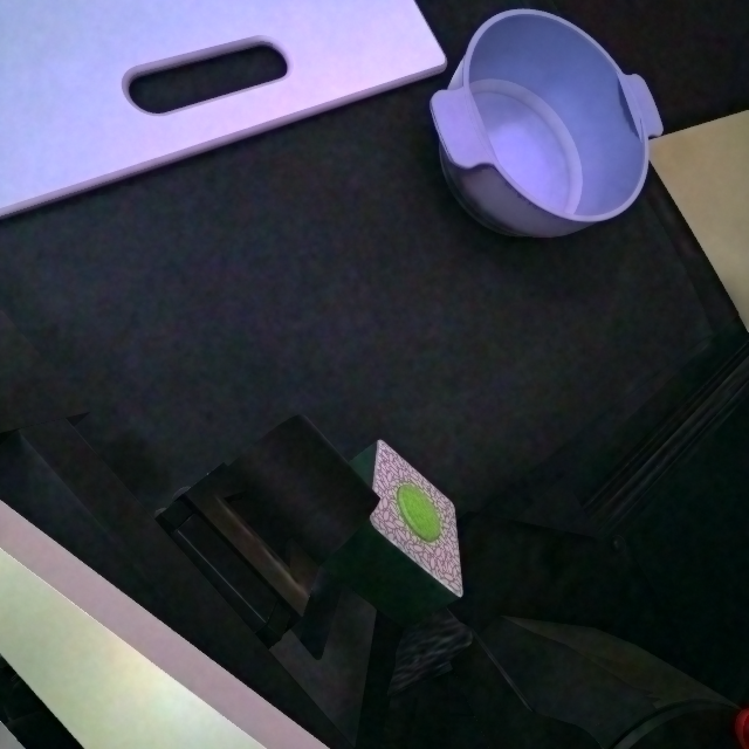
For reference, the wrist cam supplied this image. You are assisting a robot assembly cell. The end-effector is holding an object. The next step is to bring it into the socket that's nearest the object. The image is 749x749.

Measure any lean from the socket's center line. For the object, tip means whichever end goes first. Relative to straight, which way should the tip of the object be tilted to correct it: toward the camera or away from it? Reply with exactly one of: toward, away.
toward
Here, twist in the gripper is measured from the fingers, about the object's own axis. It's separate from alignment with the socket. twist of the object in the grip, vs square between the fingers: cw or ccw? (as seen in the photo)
ccw
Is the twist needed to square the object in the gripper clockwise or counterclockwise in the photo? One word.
clockwise
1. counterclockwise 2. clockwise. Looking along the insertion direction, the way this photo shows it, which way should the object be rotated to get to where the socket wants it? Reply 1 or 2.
2
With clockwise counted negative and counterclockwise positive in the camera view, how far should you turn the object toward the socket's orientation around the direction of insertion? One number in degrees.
-14°
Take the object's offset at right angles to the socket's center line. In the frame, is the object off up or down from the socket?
down
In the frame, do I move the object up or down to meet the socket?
up
